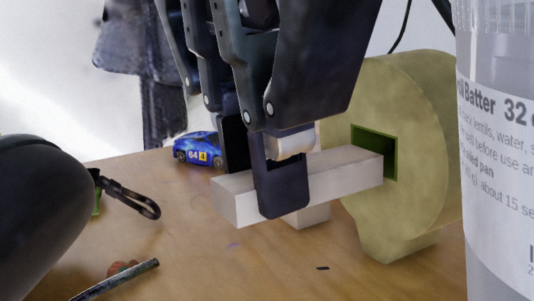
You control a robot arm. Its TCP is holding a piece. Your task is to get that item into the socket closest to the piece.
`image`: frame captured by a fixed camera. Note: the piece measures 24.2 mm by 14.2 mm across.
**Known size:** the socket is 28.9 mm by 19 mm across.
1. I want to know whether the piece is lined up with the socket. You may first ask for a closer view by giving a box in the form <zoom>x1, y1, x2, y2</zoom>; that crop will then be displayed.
<zoom>210, 50, 440, 280</zoom>
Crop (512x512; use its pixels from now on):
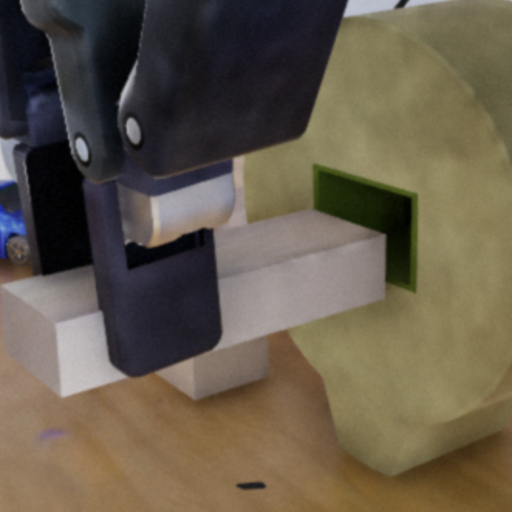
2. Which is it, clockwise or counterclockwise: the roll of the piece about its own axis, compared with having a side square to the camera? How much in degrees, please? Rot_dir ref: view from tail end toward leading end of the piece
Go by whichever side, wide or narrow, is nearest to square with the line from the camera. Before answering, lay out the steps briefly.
Across its leading end, its midline runs from [347, 282] to [347, 220]
Square to the camera, that would run from [356, 283] to [337, 220]
So it's rolled about 25° clockwise
Answer: 25° clockwise
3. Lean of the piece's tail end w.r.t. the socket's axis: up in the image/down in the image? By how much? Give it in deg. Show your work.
Leading end at [347, 252]
50 mm back along its center line: [149, 306]
If it were straight, that would be at [149, 309]
The difference has a component of 2.6 px up in the image
At about 5.16 px/mm, that's 2.6 / 5.16 = 0.5 mm
Its tail end leans asin(0.5 / 50) = 1° that way, so its leading end points down in the image
Answer: 1° up
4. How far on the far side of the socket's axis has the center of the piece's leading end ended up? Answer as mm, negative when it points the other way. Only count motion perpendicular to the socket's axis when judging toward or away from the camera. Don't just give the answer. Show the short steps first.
Leading end at [347, 252], socket at [362, 225]
Gap along the axis ≈ 3.0 mm
Pushed straight in, it lands at [357, 248]
Its miss has a component of 11.4 px farther from the camera
Scale that way ≈ 2.97 px/mm
Offset = 11.4 / 2.97 = 3.8 mm
Answer: +3.8
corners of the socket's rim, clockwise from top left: [318, 169], [411, 197], [410, 285], [319, 250]
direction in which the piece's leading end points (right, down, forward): [0.86, -0.20, 0.46]
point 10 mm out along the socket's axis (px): [326, 235]
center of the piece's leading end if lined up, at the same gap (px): [351, 228]
